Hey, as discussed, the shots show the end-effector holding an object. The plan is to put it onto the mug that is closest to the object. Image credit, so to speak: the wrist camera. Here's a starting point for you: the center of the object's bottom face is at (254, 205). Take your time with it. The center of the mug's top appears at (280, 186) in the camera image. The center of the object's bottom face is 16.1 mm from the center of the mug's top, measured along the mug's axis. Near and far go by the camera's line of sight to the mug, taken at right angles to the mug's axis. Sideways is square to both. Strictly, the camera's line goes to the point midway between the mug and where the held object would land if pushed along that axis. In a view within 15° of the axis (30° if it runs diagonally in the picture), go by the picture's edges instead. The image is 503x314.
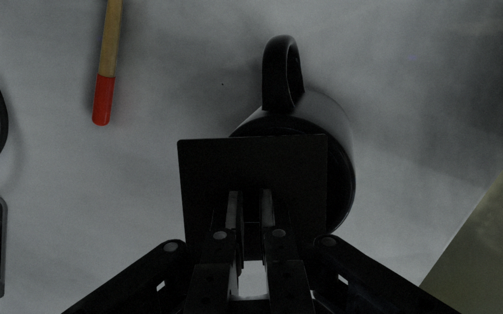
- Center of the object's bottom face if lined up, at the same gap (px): (275, 199)
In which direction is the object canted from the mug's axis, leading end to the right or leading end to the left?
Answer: Left
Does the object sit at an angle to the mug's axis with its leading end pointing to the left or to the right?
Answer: Left
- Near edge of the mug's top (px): (310, 125)
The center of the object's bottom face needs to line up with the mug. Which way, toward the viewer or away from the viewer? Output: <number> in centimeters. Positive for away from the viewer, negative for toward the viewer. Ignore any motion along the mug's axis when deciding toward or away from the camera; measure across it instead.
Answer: -0.9
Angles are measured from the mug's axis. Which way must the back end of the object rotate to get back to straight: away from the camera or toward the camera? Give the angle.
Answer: Away from the camera, 12°
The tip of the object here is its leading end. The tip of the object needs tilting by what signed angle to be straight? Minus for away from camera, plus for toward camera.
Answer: +12°
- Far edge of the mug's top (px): (255, 239)
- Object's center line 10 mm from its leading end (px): (254, 213)
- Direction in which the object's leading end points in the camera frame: [-0.02, -0.25, 0.97]
